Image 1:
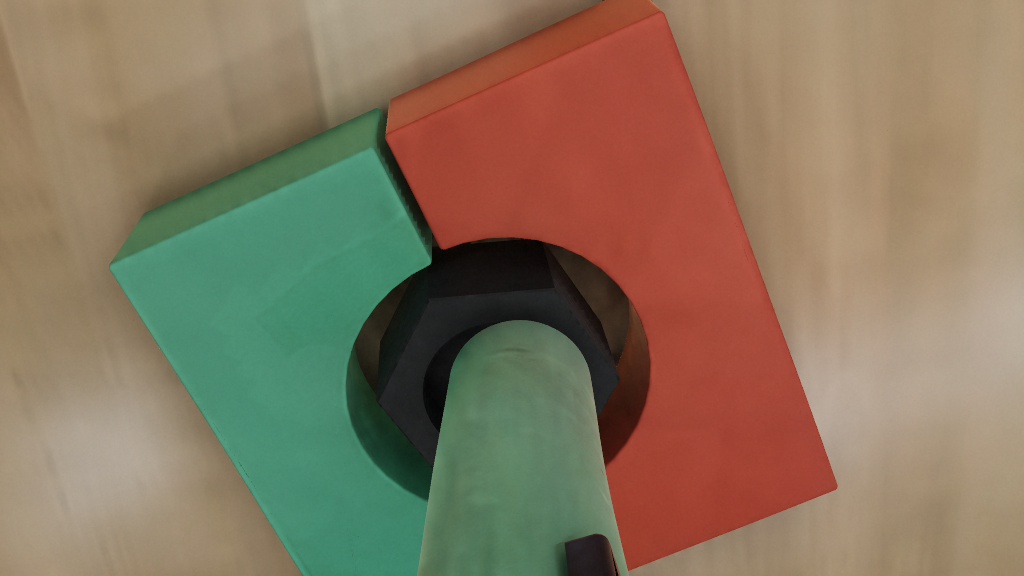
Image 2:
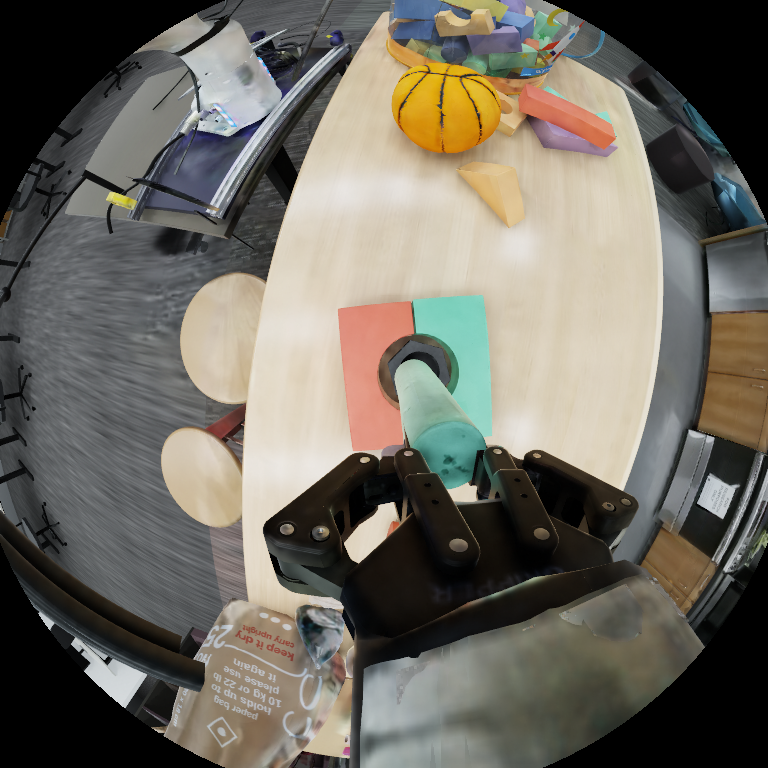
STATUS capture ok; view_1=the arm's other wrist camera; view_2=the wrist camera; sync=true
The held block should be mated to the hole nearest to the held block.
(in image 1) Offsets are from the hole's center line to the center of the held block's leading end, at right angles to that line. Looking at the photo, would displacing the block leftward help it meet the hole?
Yes
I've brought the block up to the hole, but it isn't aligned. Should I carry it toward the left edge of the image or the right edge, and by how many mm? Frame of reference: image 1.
The left edge, 5.9 mm
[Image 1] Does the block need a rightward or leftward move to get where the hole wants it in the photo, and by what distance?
Leftward, 5.9 mm
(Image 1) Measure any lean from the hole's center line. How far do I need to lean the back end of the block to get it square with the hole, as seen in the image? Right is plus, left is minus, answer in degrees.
3°
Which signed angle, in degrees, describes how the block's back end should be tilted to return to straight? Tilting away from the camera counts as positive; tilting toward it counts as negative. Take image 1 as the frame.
+8°
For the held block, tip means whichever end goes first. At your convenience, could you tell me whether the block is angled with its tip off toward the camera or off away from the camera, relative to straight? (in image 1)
Away
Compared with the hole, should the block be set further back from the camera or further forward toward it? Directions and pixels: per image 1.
Further back
